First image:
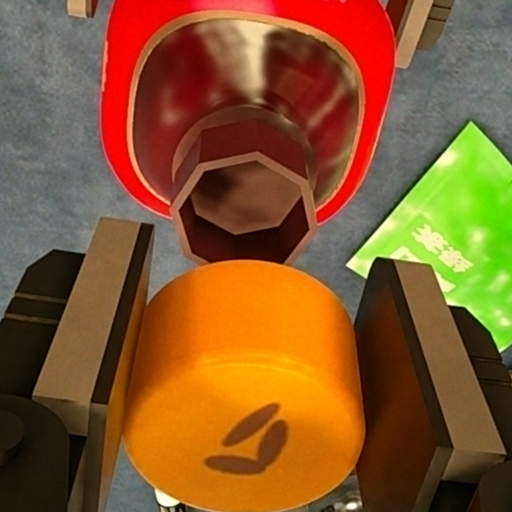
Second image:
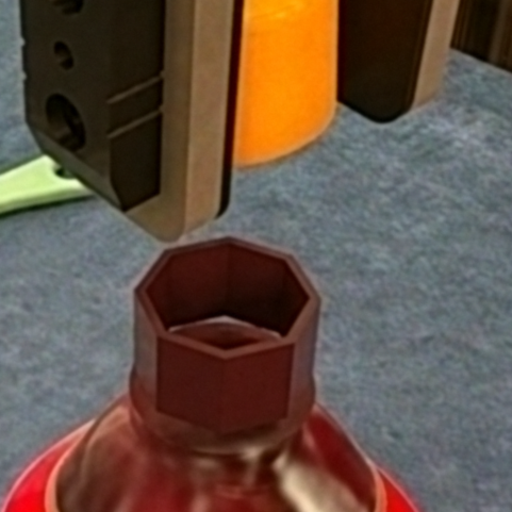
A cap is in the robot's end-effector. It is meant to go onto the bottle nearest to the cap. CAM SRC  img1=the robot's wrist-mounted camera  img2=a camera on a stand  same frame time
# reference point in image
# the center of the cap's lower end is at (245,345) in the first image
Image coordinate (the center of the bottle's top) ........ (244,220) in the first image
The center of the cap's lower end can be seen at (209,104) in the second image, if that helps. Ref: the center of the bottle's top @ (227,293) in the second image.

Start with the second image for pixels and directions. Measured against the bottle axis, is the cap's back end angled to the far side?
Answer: yes
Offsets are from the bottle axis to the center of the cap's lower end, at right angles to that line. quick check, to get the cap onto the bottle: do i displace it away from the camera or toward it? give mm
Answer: toward the camera, 2.2 mm
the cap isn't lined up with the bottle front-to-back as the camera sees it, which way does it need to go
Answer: forward, toward the camera
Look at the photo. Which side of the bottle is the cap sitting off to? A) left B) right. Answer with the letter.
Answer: A
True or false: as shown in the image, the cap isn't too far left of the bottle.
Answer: False
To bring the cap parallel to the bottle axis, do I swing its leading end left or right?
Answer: left
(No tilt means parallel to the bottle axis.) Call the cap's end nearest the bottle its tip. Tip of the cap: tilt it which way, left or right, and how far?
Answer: 4° to the left
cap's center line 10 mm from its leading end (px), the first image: (244,398)
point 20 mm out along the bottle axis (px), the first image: (244,287)
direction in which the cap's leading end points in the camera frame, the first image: [0.01, -0.61, 0.79]
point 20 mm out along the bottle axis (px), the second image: (234,172)
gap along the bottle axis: 28.5 mm
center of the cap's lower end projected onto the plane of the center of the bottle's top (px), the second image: (202,282)
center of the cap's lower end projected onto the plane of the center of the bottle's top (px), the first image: (245,241)
